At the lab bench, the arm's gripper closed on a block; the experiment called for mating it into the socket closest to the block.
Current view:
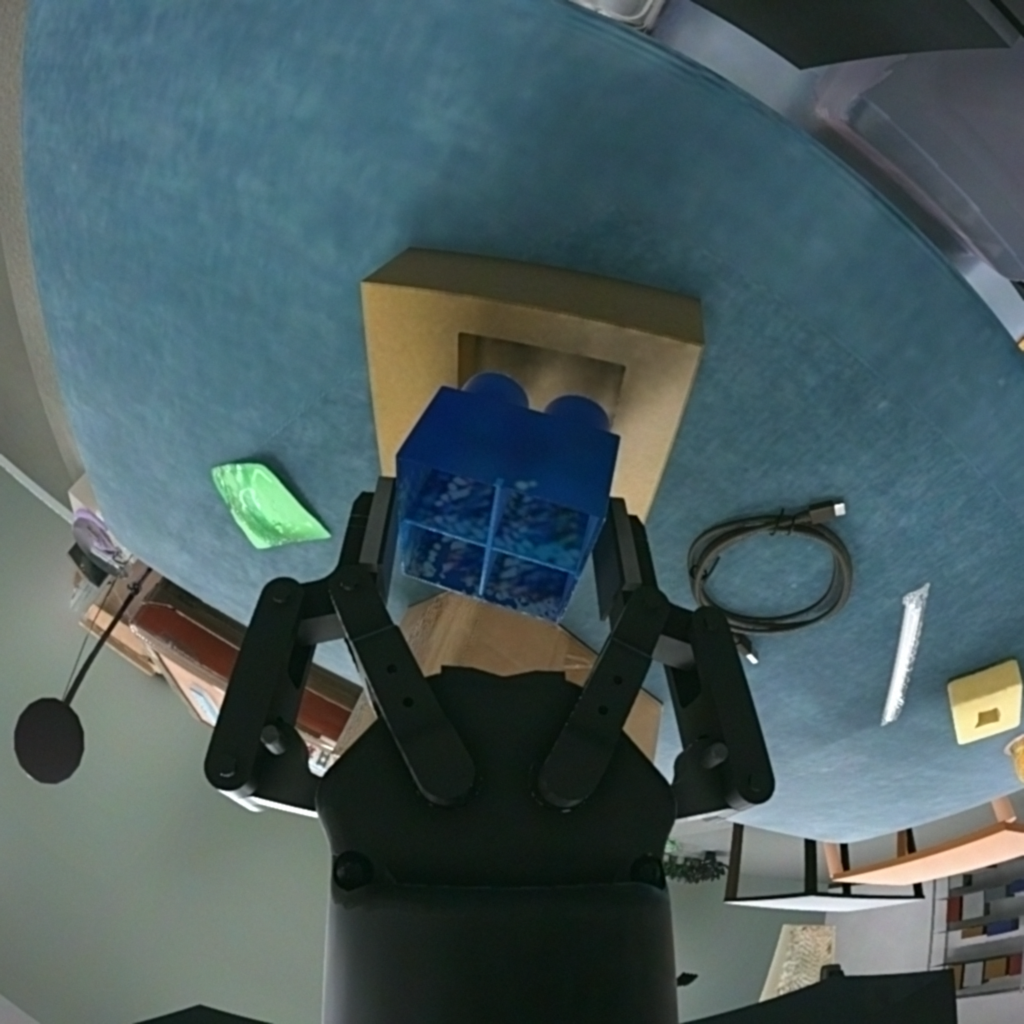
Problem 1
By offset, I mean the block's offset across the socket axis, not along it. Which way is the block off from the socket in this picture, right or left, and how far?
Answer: Right, 3 mm

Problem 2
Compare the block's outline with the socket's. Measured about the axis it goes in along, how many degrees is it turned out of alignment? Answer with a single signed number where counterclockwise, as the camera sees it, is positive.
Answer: -4.3 degrees

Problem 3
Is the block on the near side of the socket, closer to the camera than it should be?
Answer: No
